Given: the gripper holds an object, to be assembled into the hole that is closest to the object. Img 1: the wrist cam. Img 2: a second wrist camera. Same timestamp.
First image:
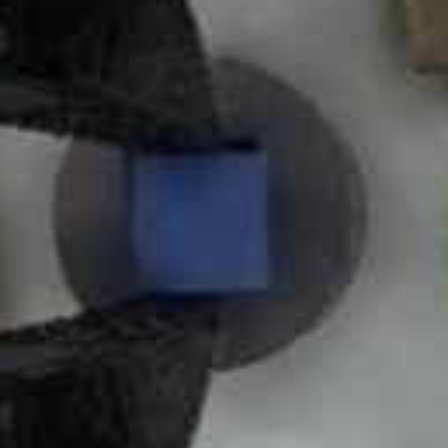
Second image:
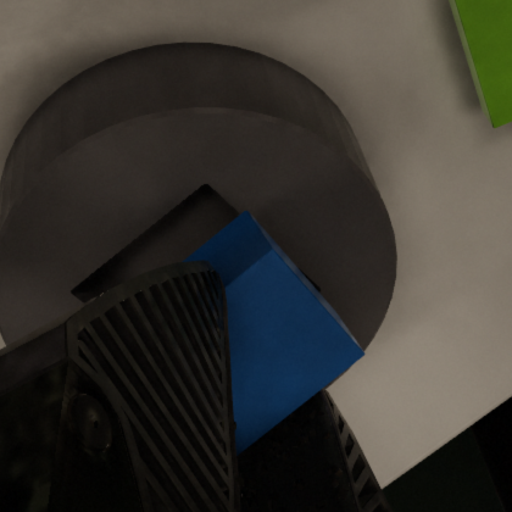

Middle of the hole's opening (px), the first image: x=196, y=214
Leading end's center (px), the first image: x=204, y=223
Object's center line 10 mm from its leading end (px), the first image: x=200, y=223
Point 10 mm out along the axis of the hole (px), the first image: x=181, y=214
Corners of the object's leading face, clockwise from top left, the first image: x=140, y=160, x=267, y=156, x=270, y=286, x=143, y=289
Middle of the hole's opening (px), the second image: x=197, y=290
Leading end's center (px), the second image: x=228, y=313
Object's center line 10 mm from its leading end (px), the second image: x=248, y=351
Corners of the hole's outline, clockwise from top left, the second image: x=69, y=291, x=206, y=182, x=322, y=290, x=190, y=386
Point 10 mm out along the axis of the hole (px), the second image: x=204, y=333
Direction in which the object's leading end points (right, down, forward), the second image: [-0.28, -0.46, 0.84]
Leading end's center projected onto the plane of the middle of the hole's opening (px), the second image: x=223, y=285
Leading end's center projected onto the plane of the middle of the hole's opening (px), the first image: x=213, y=223
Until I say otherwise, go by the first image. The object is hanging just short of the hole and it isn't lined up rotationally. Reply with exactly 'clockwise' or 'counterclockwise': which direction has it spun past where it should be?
clockwise
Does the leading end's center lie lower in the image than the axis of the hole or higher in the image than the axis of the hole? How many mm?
1.5 mm lower
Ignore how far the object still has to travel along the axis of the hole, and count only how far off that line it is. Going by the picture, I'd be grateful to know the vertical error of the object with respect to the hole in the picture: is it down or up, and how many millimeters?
Down, 1.5 mm
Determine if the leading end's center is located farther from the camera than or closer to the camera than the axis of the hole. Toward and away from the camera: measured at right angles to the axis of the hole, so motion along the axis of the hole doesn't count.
Closer
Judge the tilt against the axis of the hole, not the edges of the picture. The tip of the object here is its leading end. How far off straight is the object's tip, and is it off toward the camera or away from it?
12°, away from the camera
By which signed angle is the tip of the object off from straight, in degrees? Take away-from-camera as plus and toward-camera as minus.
+12°
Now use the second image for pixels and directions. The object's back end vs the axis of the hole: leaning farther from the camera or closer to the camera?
Closer
